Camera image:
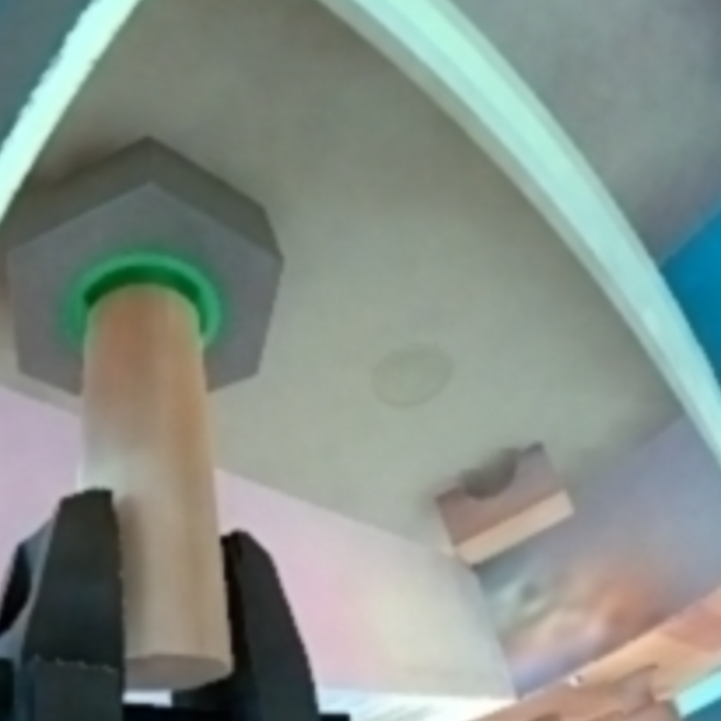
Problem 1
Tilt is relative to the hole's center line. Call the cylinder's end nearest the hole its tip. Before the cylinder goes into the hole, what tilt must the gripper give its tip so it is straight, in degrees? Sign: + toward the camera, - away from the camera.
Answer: -6°
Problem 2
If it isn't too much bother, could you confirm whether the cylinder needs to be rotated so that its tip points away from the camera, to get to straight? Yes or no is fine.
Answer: Yes
